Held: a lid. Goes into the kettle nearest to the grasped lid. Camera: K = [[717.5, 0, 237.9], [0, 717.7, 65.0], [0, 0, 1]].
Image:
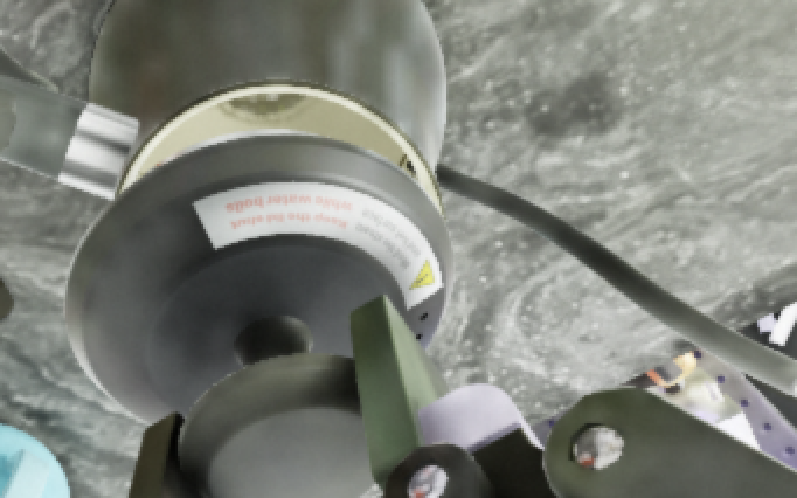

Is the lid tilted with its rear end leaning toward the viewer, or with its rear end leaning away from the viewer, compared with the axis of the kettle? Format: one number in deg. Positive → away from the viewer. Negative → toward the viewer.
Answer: +16
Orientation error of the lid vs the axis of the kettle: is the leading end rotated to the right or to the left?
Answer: Left
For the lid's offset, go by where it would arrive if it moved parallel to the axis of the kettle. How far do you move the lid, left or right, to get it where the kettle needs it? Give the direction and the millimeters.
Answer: 5.1 mm right
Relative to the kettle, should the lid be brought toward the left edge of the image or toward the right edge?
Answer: It should be brought toward the right edge.
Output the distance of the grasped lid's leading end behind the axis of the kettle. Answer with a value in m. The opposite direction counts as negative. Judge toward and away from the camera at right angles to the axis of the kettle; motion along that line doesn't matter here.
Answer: -0.0037
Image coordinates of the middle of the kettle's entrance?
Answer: (277, 246)
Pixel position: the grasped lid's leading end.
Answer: (255, 260)
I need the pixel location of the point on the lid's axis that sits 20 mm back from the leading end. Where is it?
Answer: (270, 333)
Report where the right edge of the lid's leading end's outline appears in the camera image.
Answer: (408, 240)
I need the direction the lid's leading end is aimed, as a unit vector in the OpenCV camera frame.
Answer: [-0.13, -0.46, 0.88]
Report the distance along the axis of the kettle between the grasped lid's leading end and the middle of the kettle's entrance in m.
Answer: 0.0141 m
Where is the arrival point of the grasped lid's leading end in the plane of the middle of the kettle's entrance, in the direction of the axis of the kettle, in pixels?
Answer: (255, 232)
